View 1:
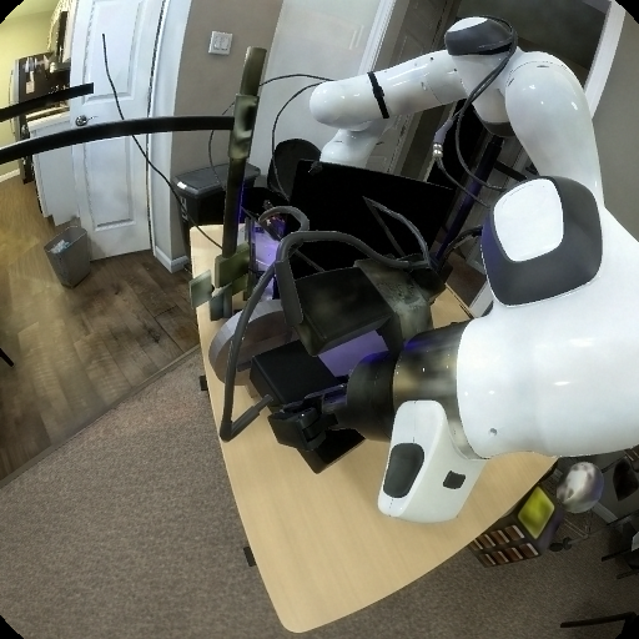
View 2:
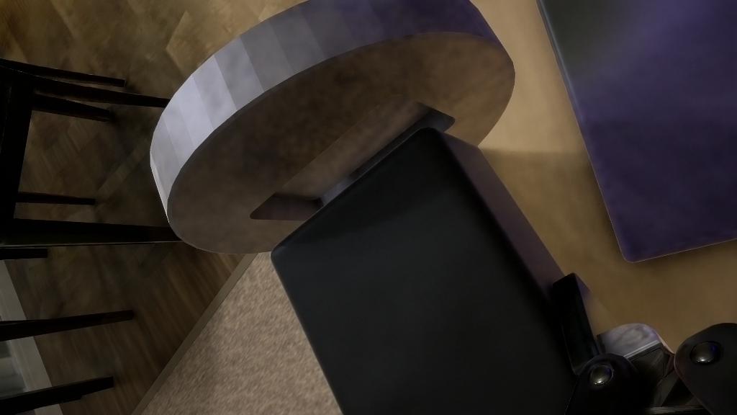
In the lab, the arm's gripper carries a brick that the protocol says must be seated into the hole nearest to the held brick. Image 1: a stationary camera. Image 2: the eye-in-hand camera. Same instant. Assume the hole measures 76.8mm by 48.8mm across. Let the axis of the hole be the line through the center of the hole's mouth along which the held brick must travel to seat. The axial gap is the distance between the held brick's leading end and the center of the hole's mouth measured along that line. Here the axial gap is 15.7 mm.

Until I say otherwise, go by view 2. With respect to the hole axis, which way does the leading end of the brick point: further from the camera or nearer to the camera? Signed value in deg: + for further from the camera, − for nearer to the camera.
-1

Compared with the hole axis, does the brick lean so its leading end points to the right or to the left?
Left

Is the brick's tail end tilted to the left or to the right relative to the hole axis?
Right

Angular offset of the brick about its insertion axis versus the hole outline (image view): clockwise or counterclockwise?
clockwise

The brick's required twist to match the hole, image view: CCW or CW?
CCW

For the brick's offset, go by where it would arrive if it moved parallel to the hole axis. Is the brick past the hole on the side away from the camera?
No

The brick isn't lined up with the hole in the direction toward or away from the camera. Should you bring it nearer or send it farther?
Farther

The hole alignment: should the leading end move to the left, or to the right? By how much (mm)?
1.9 mm left

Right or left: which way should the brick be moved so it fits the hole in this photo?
left
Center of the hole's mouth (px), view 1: [264, 351]
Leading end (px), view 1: [275, 356]
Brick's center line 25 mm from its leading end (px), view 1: [286, 371]
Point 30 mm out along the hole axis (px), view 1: [276, 369]
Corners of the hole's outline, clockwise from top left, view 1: [237, 349], [293, 330], [287, 353], [237, 373]
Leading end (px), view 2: [371, 195]
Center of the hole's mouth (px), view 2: [353, 169]
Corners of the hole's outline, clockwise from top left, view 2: [244, 219], [394, 90], [459, 120], [325, 221]
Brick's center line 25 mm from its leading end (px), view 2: [405, 255]
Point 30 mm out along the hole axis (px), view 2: [386, 237]
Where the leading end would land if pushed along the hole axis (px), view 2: [354, 159]
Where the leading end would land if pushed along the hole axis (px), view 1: [268, 347]

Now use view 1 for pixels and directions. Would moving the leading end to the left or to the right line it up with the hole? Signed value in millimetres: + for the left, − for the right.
7.4

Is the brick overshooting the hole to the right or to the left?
right

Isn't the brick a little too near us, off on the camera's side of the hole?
Yes

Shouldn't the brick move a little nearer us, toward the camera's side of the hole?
No
